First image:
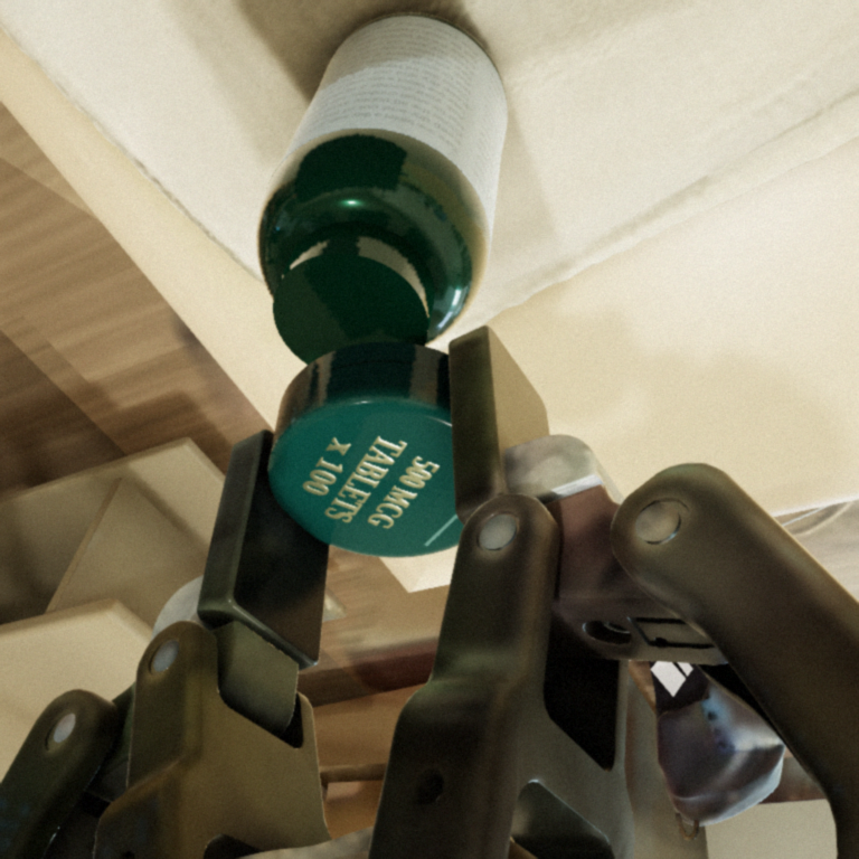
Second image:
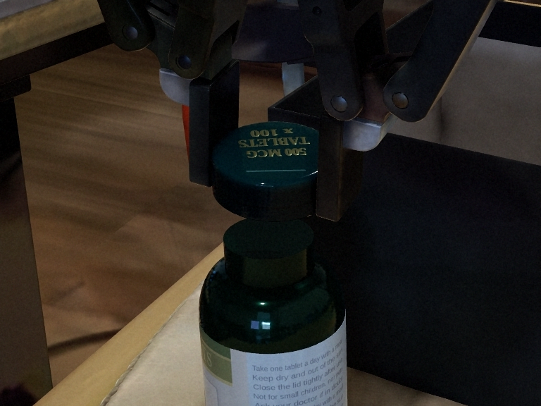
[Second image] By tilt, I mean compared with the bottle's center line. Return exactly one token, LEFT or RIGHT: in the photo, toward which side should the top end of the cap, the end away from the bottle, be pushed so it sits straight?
LEFT
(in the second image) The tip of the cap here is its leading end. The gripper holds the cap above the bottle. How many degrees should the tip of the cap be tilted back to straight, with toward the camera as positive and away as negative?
+5°
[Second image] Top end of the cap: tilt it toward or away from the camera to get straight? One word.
away
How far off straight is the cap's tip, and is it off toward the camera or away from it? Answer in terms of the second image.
5°, away from the camera
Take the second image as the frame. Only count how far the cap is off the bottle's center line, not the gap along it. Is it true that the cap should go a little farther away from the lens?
Yes
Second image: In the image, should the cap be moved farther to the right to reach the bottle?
No
